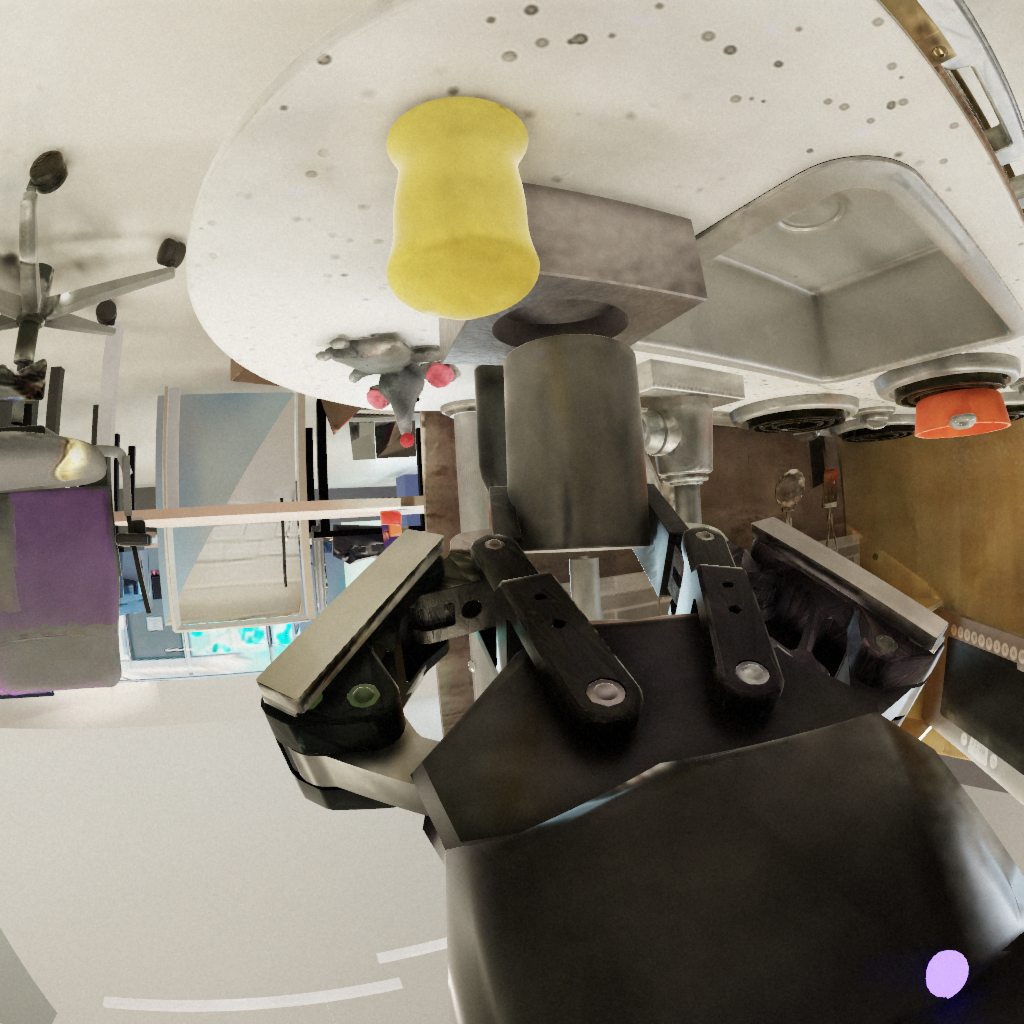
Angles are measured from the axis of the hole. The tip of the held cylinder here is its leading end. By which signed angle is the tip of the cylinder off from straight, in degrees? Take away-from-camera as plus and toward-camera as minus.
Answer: +4.7°

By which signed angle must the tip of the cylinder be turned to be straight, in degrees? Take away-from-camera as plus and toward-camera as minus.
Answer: -4.7°

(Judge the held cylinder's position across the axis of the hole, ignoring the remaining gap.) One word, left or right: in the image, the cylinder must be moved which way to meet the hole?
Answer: left
